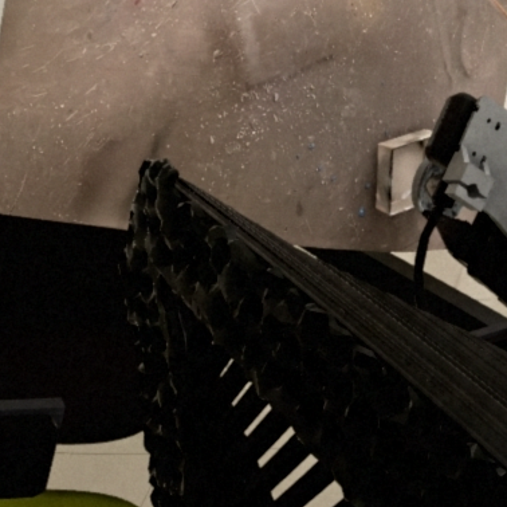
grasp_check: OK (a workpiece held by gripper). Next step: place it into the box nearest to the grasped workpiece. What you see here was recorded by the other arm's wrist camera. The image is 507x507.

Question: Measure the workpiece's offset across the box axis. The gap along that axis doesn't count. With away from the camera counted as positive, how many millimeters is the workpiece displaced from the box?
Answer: -4 mm
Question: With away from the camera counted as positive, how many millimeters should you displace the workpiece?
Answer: 4 mm
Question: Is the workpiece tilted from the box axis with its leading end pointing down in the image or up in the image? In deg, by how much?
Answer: 4 degrees down
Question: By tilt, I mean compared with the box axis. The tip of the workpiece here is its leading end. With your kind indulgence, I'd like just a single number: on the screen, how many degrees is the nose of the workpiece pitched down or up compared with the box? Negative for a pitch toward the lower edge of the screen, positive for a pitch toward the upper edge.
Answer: -4°
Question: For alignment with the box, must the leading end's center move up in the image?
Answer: Yes
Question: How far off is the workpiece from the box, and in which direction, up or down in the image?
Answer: 2 mm down
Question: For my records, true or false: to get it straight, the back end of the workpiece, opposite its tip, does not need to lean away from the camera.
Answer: False
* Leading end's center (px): (436, 185)
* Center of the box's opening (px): (415, 174)
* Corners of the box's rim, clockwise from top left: (393, 149), (438, 134), (435, 197), (390, 214)
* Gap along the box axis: 29 mm
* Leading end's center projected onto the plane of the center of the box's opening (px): (411, 175)
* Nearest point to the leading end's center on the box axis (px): (441, 183)
